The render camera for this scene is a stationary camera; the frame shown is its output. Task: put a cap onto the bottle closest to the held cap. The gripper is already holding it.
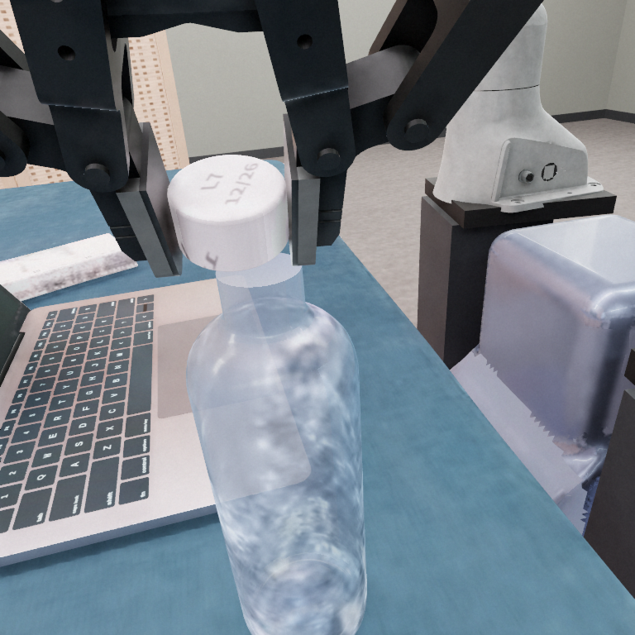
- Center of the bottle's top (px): (259, 268)
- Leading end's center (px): (234, 234)
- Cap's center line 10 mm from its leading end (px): (230, 206)
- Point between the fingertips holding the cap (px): (233, 232)
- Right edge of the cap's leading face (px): (288, 228)
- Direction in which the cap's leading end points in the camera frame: [-0.01, 0.67, 0.74]
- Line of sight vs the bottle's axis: 67 degrees
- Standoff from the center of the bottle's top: 11 mm
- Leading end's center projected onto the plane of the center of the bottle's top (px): (239, 268)
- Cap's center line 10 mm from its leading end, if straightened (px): (229, 201)
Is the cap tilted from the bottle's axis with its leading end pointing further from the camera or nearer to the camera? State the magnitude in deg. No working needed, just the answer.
19 degrees further
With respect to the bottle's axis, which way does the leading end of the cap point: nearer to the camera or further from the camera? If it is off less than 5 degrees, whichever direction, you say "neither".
Further
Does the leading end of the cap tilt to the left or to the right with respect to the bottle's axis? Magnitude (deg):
1 degree left
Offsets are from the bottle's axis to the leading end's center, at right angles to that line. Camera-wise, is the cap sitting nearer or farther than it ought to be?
farther
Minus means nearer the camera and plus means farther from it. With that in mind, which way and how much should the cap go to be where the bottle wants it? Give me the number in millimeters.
-2 mm
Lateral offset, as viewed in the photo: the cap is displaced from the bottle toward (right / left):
Left
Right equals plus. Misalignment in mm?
-6 mm
